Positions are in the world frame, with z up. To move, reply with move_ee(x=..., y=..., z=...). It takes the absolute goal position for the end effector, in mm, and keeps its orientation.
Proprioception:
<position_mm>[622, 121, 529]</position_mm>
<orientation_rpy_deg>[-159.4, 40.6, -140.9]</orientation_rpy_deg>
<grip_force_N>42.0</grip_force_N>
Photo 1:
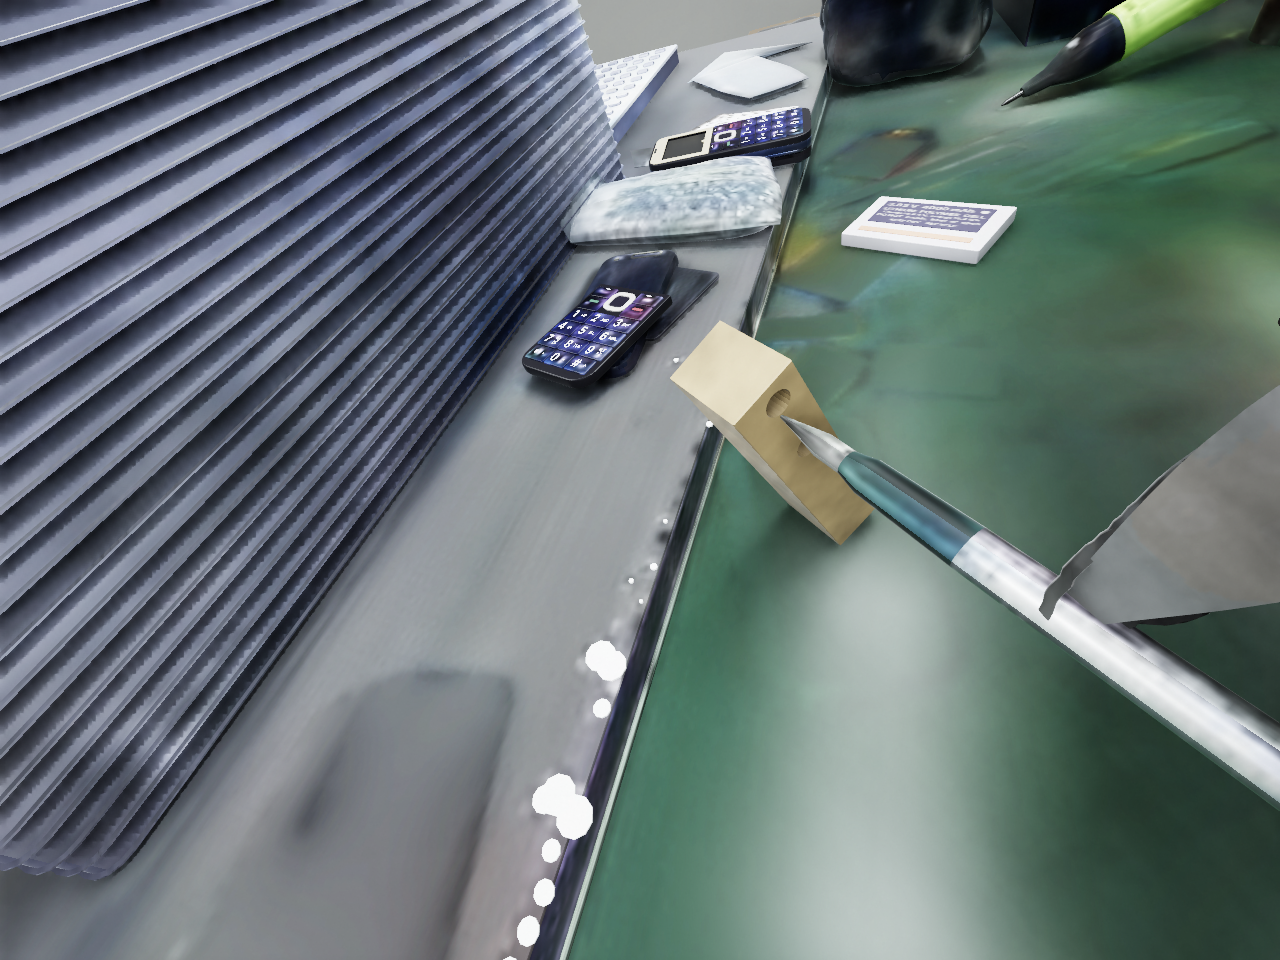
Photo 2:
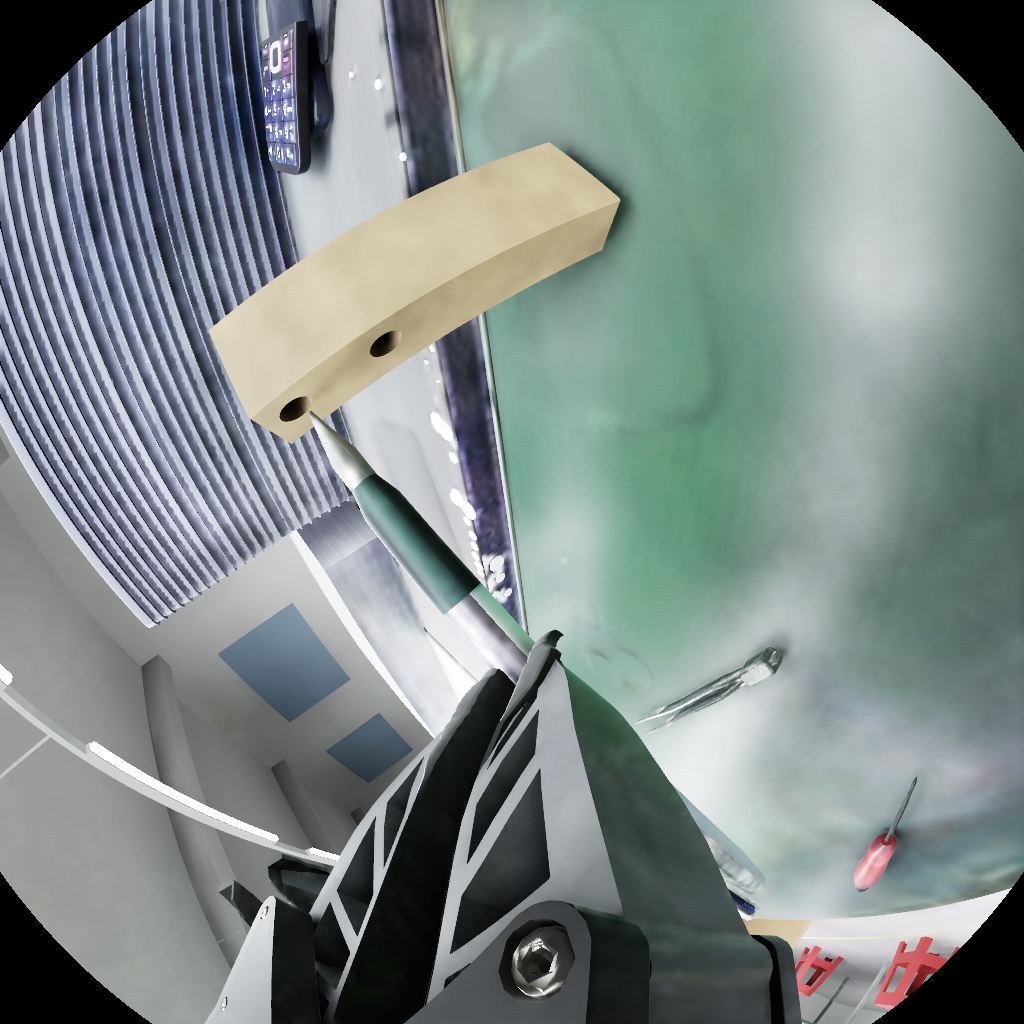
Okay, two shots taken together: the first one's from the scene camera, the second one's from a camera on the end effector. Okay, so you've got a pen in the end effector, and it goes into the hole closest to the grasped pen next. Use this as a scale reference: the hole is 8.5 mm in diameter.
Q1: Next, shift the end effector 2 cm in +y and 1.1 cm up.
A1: move_ee(x=622, y=141, z=540)
